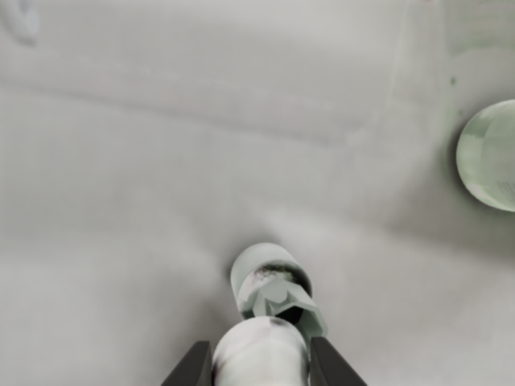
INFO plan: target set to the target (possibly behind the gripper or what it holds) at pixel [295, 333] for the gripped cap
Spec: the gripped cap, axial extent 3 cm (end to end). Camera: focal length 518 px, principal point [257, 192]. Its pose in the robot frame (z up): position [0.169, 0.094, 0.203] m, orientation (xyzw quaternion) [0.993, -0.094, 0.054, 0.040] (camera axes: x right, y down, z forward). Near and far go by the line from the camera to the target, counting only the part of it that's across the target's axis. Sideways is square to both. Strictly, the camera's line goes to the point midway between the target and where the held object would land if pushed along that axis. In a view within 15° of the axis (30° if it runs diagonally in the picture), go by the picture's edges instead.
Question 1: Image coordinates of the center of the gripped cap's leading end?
[259, 358]
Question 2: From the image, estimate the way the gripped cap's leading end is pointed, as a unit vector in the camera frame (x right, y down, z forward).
[-0.02, -0.16, 0.99]
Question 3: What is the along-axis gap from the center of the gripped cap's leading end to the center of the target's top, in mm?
14 mm
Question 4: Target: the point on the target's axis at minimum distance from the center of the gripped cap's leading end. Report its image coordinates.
[306, 353]
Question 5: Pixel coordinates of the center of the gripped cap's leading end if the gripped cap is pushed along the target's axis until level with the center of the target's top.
[253, 336]
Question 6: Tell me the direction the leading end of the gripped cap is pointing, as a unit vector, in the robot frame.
[0.11, 0.07, -0.99]
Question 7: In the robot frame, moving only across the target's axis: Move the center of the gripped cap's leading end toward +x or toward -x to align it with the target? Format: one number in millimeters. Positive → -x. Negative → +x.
-11
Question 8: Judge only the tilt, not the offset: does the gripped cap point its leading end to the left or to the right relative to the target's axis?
Right
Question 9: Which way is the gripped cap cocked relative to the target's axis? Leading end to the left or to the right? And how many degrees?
Right, 7°
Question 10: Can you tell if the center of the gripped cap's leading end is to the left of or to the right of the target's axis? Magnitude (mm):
Left, 10 mm
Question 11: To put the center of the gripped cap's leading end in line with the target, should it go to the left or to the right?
Right
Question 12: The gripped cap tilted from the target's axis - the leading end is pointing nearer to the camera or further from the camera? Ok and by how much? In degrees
Nearer, 3°
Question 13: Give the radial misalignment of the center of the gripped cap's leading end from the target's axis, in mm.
11 mm
